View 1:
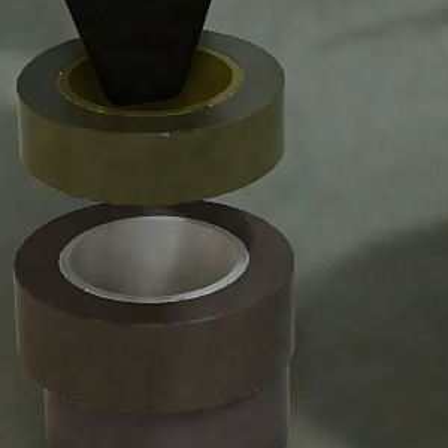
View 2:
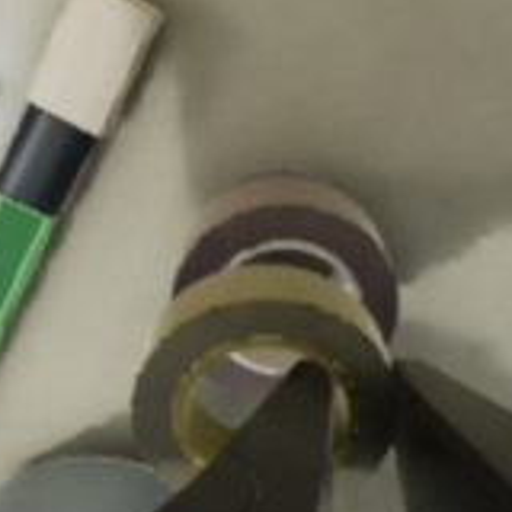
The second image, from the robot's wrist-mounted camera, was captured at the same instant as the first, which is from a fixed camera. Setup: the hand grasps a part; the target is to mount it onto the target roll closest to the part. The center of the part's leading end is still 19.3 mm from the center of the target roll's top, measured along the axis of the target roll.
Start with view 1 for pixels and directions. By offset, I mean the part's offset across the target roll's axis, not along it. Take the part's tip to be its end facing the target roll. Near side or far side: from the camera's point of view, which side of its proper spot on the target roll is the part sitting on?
Near side
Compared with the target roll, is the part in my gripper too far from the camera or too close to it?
It's too close to the camera.
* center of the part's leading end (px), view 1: [153, 149]
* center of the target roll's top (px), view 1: [153, 257]
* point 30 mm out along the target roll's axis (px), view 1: [148, 69]
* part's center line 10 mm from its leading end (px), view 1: [150, 84]
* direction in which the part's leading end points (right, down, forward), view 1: [0.02, 0.89, 0.45]
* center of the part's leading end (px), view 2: [264, 373]
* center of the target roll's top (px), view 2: [284, 311]
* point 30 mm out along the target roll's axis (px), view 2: [291, 416]
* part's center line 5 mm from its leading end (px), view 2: [265, 392]
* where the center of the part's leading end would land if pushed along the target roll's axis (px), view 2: [263, 312]
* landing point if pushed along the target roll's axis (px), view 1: [156, 269]
